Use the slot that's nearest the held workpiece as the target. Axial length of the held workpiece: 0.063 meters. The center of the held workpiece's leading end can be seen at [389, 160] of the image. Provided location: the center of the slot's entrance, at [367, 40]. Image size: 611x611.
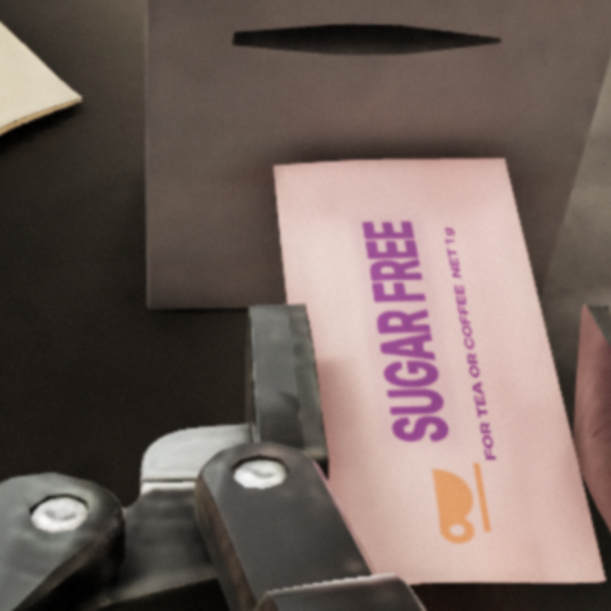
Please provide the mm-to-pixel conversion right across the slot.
7.2
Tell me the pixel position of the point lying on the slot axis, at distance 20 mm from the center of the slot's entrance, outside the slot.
[388, 139]
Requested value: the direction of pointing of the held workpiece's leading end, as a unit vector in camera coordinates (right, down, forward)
[-0.04, -0.74, 0.67]
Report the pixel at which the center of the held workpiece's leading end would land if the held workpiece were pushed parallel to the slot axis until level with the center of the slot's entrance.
[387, 150]
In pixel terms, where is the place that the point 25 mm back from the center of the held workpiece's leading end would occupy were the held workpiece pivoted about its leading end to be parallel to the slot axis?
[416, 291]
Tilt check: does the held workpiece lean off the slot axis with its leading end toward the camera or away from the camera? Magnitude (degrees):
9° toward
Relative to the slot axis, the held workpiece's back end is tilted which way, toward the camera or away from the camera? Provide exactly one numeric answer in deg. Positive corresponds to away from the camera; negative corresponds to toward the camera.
+9
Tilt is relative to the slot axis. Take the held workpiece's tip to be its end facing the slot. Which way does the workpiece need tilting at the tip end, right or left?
Left
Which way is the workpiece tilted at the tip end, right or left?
Right
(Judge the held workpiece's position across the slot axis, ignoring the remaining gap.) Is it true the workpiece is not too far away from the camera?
No
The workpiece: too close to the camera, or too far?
Too far
